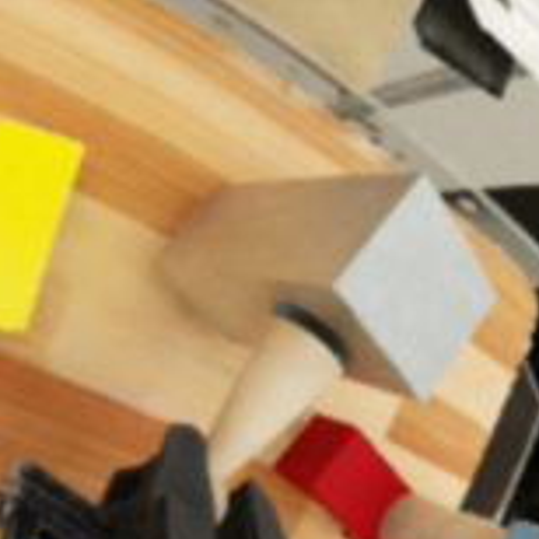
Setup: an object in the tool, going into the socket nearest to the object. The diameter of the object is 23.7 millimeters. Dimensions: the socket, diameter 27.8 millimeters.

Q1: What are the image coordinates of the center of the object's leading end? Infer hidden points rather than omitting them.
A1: [305, 345]
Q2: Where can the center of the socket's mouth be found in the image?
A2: [313, 335]
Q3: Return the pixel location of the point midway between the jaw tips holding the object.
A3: [195, 480]
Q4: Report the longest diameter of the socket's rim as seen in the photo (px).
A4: 104
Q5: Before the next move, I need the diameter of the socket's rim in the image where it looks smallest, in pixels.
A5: 31
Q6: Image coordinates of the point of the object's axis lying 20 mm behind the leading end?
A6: [260, 405]
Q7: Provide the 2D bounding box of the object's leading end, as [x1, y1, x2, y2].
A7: [269, 316, 342, 374]
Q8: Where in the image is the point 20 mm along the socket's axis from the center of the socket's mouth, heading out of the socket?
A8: [268, 392]
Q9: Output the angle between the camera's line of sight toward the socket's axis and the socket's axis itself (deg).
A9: 72.6
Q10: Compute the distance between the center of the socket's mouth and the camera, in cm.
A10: 18.1 cm
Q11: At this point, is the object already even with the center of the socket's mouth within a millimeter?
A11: no
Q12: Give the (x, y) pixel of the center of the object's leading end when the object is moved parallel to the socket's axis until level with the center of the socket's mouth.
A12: [315, 333]
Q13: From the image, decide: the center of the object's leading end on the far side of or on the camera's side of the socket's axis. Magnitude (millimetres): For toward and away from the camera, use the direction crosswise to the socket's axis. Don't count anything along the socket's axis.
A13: Can't tell exactly from this view: somewhere between 12.0 mm to the camera's side and 2.0 mm to the far side. A closer look or another angle would help.
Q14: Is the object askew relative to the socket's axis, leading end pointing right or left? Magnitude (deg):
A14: 0.6° left
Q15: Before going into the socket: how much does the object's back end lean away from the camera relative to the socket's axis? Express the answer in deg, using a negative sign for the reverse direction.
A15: 0.7
